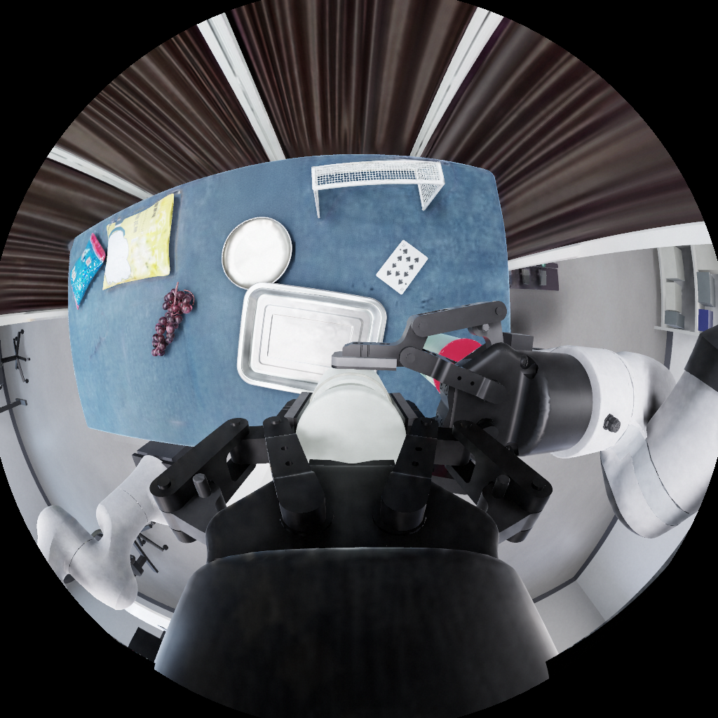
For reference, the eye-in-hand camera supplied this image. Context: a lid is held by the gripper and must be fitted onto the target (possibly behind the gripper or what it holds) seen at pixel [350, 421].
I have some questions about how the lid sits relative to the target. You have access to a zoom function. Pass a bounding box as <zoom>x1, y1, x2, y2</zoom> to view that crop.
<zoom>260, 360, 440, 540</zoom>
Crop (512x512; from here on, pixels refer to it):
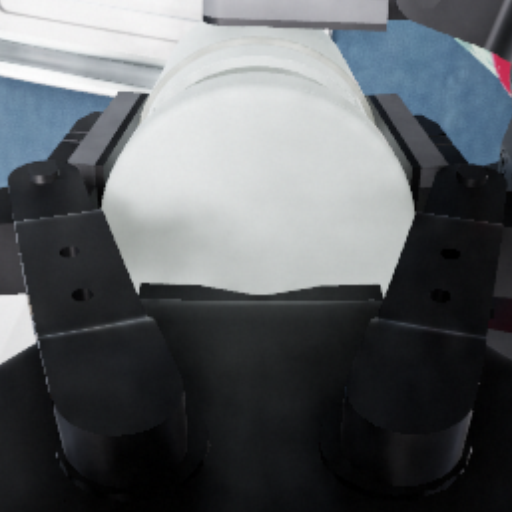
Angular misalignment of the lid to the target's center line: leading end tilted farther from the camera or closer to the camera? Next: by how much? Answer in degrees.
farther, 5°
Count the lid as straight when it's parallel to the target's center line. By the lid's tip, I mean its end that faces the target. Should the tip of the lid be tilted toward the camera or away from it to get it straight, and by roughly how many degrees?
Toward the camera, 5°
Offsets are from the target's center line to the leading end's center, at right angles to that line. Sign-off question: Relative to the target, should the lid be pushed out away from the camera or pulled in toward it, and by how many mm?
In toward the camera, 5.7 mm
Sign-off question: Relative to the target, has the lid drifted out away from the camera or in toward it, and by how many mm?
Out away from the camera, 5.7 mm
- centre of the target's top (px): (257, 175)
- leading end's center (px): (257, 216)
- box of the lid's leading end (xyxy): [110, 71, 404, 340]
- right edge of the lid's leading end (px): (405, 212)
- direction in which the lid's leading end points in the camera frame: [-0.03, -0.10, 0.99]
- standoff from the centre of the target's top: 5.4 mm
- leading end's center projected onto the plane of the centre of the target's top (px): (257, 203)
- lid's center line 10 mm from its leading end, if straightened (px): (258, 244)
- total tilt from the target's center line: 5°
